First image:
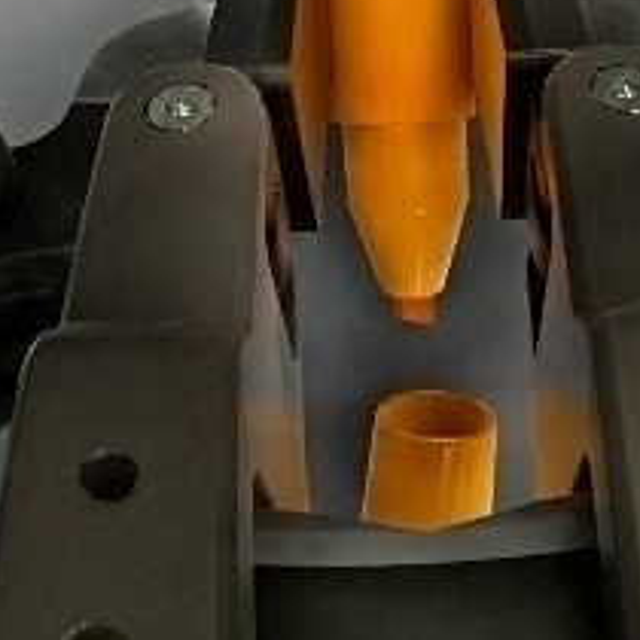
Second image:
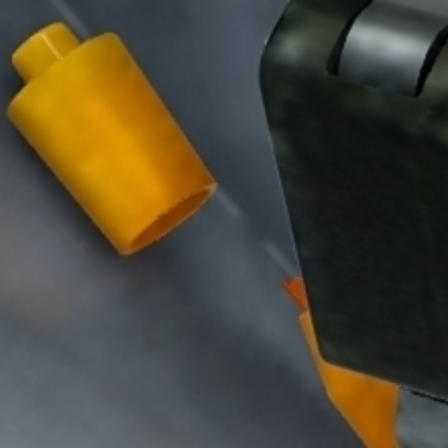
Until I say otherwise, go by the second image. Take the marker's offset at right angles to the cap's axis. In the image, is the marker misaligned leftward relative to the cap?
No
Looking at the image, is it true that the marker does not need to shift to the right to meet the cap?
Yes
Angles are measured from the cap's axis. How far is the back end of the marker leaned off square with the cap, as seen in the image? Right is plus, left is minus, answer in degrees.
2°
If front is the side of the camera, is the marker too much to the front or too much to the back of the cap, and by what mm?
Too much to the front, 2 mm.
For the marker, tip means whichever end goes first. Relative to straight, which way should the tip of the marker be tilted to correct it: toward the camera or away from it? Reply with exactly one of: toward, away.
away
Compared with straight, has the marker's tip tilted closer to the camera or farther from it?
Closer to the camera.
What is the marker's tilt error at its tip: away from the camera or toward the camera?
The tip is off by 7° toward the camera.
